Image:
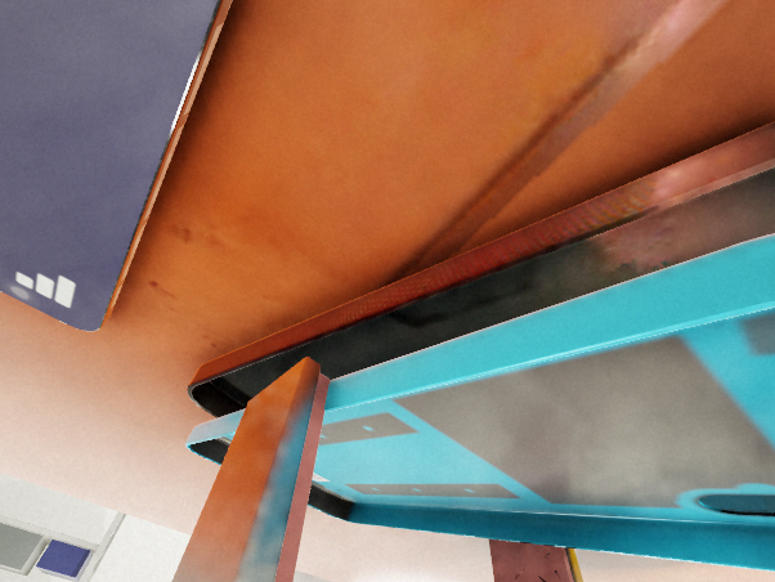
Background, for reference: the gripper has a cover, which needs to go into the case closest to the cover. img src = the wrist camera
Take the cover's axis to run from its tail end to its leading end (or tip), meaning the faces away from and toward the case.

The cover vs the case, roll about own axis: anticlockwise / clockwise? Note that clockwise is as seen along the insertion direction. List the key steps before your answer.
Across its leading end, its midline runs from [308, 382] to [517, 509]
Matched to the case, that would run from [330, 377] to [494, 507]
So it's rolled about 11° anticlockwise
=> Anticlockwise

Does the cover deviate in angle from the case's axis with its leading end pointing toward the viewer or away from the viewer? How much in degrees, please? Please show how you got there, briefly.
Leading end at [428, 455]
10 mm back along its center line: [420, 496]
If it were straight, that would be at [424, 495]
The difference has a component of 1.8 px away from the viewer
At about 1.6 px/mm, that's 1.8 / 1.6 = 1.1 mm
Its tail end leans asin(1.1 / 10) = 6° that way, so its leading end points toward the viewer
=> Toward, 6 deg

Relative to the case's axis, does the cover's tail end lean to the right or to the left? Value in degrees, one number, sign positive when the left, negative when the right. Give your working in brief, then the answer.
Leading end at [428, 455]
10 mm back along its center line: [420, 496]
If it were straight, that would be at [424, 495]
The difference has a component of 4.8 px to the left
At about 4.3 px/mm, that's 4.8 / 4.3 = 1.1 mm
Its tail end leans asin(1.1 / 10) = 6° that way, so its leading end points to the right
=> 6
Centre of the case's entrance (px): [462, 406]
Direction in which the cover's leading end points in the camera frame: [0.28, -0.78, 0.57]
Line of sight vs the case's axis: 58 deg
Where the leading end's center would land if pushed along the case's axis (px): [432, 403]
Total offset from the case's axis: 8.2 mm
